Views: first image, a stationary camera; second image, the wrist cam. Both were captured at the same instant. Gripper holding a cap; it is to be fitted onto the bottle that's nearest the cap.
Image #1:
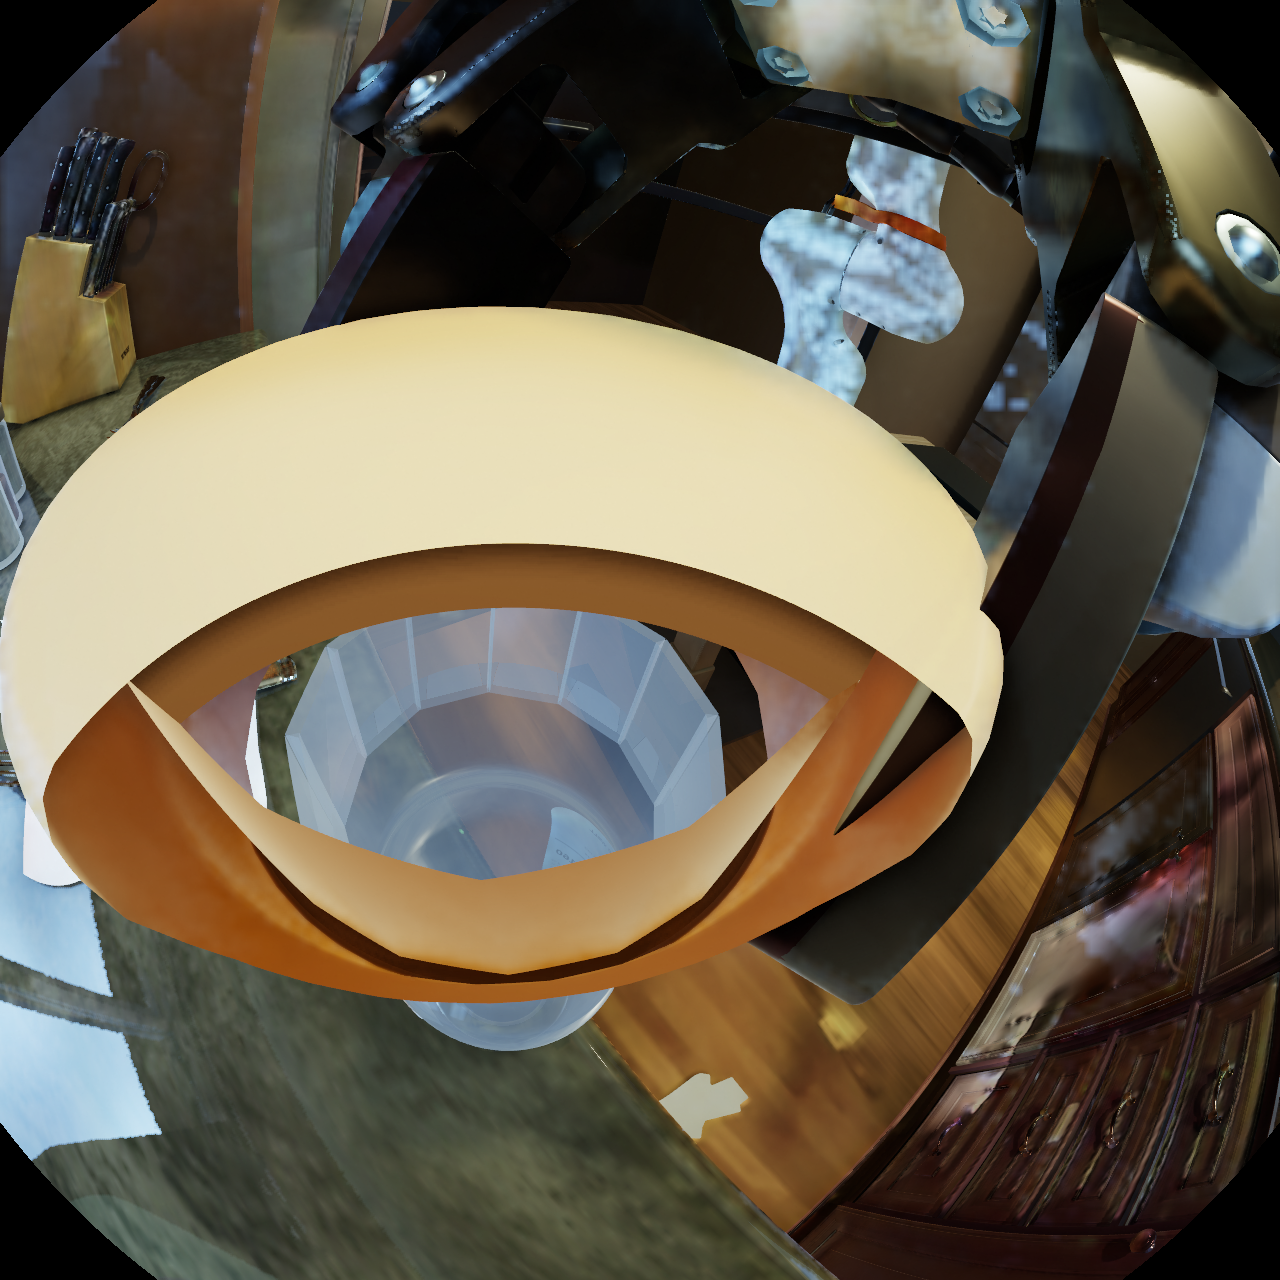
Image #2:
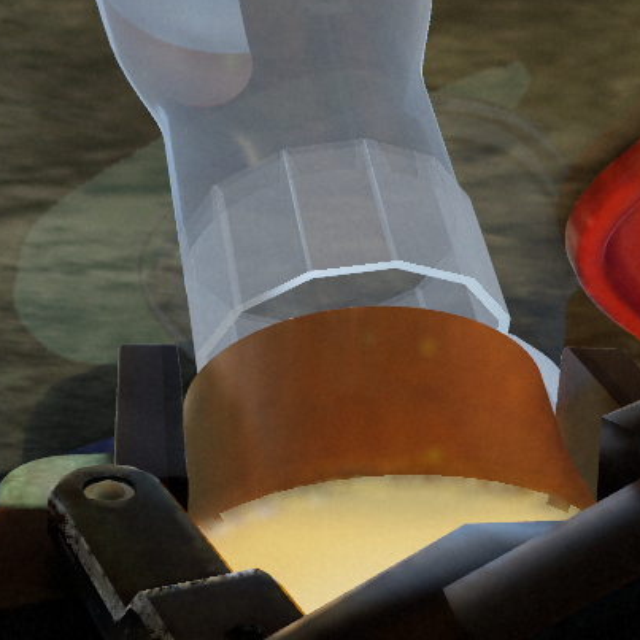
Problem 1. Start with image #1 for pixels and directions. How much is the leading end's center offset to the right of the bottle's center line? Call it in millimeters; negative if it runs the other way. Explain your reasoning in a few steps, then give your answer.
Leading end at (503, 696), bottle at (513, 727)
Gap along the axis ≈ 6.3 mm
Pushed straight on, it lands at (500, 738)
Its miss has a component of 12.1 px to the left
Scale that way ≈ 11.24 px/mm
Offset = 12.1 / 11.24 = 1.1 mm
Answer: -1.1

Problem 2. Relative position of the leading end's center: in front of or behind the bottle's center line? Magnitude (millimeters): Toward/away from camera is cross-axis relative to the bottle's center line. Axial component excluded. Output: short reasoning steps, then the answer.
Image #1: leading end at (503, 696), bottle at (513, 727)
Image #2: leading end at (360, 407), bottle at (352, 359)
Let g be the gap along the axis, d the offset away from image #1's camera, and s the offset to the right in image #1
s ≈ -1.1 mm
In image #1 it looks 2.4 mm out along the axis: 0.55 g + 0.84 d + 0.02 s = 2.4
In image #2 it looks 6.2 mm out along the axis: 0.84 g - 0.49 d - 0.25 s = 6.2
Solving: g = 6.3 mm, d = -1.3 mm
Answer: in front, 1.3 mm

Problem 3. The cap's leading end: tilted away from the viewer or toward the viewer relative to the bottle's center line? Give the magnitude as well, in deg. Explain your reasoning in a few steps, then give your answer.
If it were straight, the cap would be seen about 36° from end-on
It's seen about 39° from end-on
Its back end leans 39 - 36 = 3° away from the viewer, so its leading end points toward the viewer
Answer: toward, 3°
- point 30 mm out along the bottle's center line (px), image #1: (560, 403)
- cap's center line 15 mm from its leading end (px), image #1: (500, 537)
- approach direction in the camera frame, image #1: [-0.24, 0.67, 0.70]
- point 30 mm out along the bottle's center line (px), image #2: (402, 576)
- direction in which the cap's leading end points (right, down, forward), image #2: [0.03, -0.76, 0.66]
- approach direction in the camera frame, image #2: [-0.05, -0.74, 0.67]
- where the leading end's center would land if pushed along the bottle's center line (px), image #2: (351, 366)

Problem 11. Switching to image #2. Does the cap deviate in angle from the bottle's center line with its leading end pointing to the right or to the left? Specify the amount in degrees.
right, 5°
